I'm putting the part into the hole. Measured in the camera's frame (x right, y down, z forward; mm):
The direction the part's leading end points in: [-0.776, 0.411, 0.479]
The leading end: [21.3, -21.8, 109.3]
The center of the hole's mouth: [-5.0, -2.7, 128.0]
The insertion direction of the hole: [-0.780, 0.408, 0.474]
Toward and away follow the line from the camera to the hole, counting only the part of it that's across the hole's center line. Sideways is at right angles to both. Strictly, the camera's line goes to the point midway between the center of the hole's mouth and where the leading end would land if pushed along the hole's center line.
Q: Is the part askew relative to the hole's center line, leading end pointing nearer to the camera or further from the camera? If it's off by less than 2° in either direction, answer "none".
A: none
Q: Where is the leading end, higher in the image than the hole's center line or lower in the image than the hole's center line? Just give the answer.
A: Higher
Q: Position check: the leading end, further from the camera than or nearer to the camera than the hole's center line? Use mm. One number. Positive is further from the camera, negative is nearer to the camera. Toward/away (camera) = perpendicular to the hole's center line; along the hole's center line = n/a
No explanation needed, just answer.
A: -0.8
